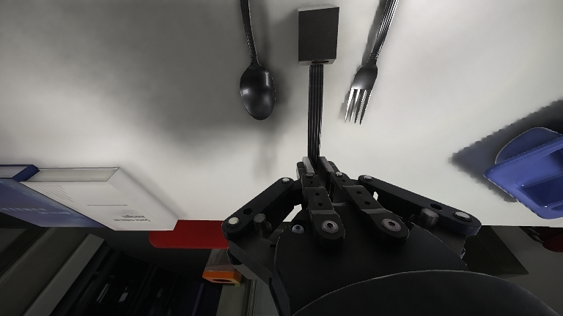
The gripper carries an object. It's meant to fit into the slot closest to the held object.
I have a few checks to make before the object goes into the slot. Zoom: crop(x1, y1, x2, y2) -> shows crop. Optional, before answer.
crop(260, 50, 360, 150)
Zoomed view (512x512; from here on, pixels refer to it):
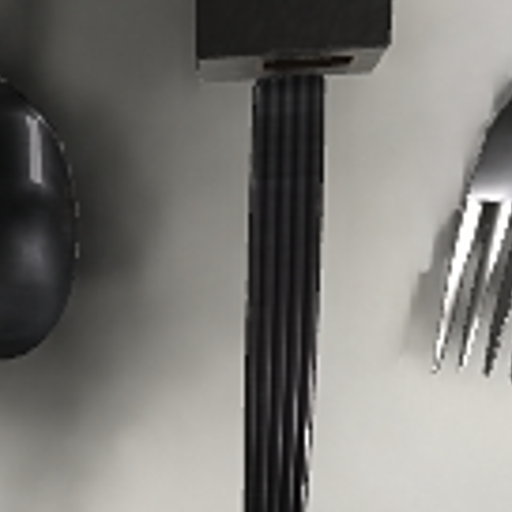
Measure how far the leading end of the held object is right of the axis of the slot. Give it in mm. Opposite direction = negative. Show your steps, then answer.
Leading end at (289, 77), slot at (307, 63)
Gap along the axis ≈ 1.3 mm
Pushed straight in, it lands at (289, 68)
Its miss has a component of 17.5 px left
Scale that way ≈ 6.23 px/mm
Offset = 17.5 / 6.23 = 2.8 mm
=> -2.8
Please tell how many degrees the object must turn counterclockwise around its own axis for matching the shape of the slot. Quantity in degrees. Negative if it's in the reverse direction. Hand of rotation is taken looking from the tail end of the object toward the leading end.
-3
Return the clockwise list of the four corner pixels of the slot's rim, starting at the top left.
(263, 61), (355, 55), (349, 65), (261, 71)
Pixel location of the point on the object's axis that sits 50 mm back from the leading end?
(278, 379)
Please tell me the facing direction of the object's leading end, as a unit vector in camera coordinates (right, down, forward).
[-0.02, -0.96, -0.29]
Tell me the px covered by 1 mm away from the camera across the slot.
1.5
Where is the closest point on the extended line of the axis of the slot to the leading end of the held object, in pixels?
(306, 72)
